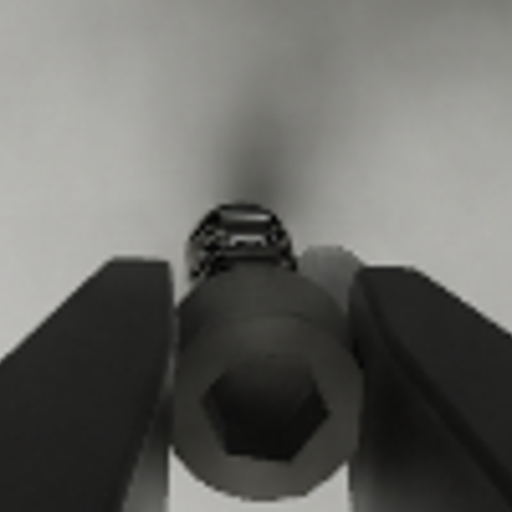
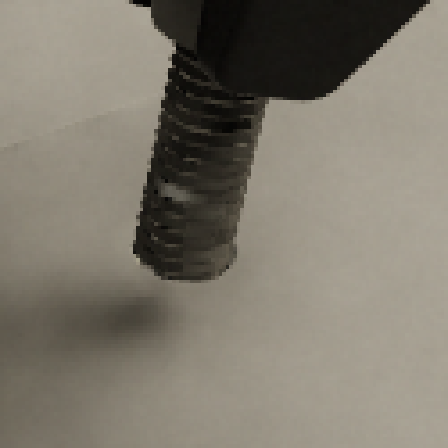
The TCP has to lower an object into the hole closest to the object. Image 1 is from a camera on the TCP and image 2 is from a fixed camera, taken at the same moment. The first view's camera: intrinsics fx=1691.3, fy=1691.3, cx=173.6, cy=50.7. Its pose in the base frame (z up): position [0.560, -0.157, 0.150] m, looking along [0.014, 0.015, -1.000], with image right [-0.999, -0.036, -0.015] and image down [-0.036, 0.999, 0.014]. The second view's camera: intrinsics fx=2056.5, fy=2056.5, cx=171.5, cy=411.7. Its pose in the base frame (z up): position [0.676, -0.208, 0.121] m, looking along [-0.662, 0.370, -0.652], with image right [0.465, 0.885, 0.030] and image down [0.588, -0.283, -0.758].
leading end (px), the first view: (238, 251)
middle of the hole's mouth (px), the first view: (328, 303)
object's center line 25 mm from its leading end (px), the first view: (261, 385)
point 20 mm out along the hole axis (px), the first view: (350, 351)
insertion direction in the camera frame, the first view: [0.01, -0.01, 1.00]
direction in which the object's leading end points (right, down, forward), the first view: [-0.02, -0.22, 0.98]
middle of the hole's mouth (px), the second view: (184, 249)
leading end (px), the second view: (179, 258)
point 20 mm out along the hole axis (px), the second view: (192, 50)
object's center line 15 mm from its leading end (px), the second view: (216, 94)
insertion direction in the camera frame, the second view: [-0.03, 0.76, 0.65]
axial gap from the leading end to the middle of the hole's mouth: 5.5 mm
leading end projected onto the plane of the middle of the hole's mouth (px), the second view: (177, 310)
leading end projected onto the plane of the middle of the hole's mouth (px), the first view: (236, 242)
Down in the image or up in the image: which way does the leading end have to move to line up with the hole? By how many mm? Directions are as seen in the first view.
down, 4.9 mm
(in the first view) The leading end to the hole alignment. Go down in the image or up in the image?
down
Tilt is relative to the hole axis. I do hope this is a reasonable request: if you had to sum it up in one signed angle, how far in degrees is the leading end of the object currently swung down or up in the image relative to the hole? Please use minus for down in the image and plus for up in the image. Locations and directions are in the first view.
+12°
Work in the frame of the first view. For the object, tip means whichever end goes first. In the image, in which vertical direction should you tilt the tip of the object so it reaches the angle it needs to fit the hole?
Down
